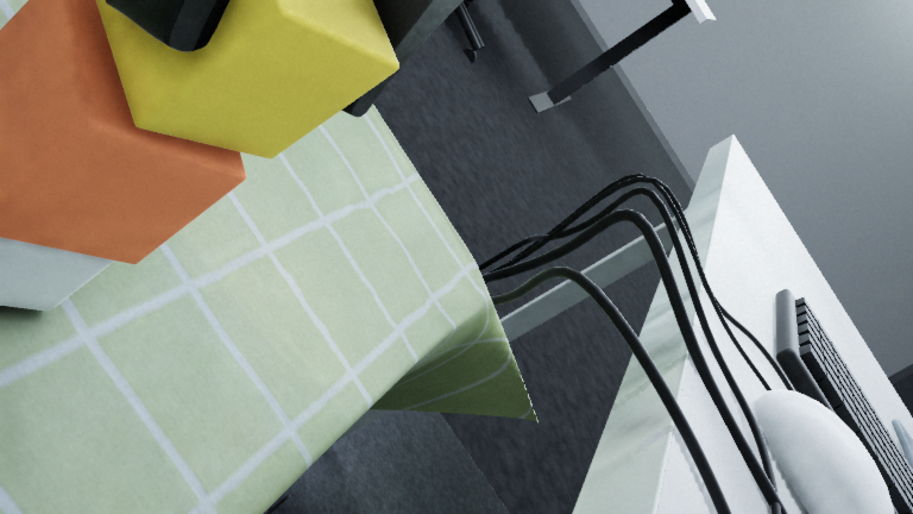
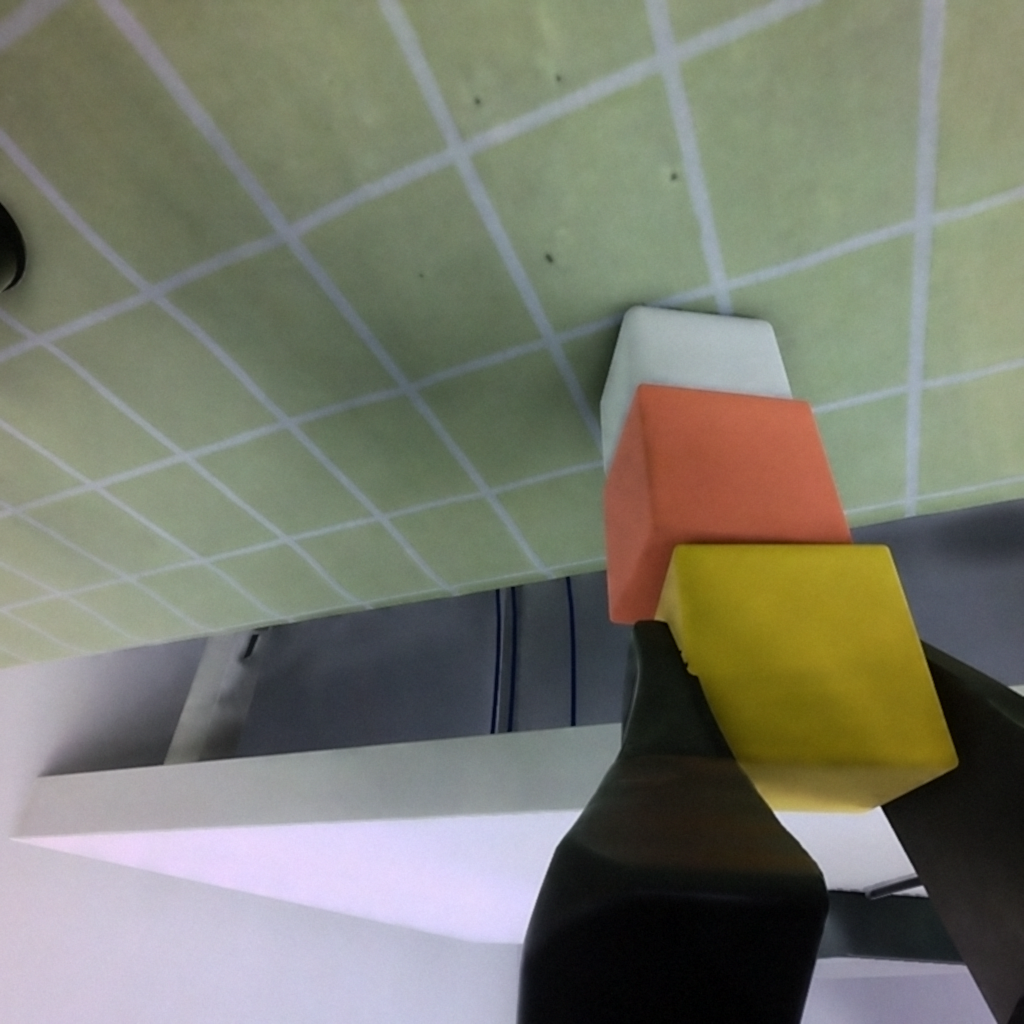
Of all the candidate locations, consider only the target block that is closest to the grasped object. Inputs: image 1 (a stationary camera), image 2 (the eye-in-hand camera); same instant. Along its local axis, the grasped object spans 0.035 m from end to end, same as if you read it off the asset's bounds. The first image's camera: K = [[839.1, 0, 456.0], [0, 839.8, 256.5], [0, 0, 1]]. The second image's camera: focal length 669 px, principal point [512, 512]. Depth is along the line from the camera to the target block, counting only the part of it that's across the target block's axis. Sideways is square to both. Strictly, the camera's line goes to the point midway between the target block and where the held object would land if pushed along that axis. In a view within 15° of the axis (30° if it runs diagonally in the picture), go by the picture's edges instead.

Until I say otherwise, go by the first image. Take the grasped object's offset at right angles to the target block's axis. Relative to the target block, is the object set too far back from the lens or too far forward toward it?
Too far back from the lens, 5.7 mm.
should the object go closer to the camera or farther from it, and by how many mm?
closer to the camera, 5.7 mm
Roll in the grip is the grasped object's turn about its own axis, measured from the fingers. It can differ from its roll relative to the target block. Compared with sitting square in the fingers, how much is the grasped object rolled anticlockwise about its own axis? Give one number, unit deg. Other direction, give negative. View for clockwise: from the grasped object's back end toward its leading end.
4
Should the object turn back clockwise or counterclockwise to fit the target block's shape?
clockwise
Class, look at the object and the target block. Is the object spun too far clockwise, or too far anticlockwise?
anticlockwise
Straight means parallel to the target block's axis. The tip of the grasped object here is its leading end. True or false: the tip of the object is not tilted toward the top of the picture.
False
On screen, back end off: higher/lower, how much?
Lower, 2°
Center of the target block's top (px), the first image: [159, 76]
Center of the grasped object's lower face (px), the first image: [183, 71]
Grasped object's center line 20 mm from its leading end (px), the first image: [256, 12]
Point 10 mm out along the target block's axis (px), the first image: [193, 45]
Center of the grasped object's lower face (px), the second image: [755, 590]
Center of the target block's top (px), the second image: [720, 590]
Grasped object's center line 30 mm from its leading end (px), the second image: [787, 758]
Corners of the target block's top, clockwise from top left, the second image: [653, 527], [858, 547], [772, 639], [608, 624]
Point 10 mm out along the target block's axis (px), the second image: [728, 638]
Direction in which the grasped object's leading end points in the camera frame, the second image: [0.03, -0.83, 0.56]
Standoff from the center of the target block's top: 1.2 mm
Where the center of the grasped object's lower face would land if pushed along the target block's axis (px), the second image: [754, 584]
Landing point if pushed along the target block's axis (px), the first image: [179, 74]
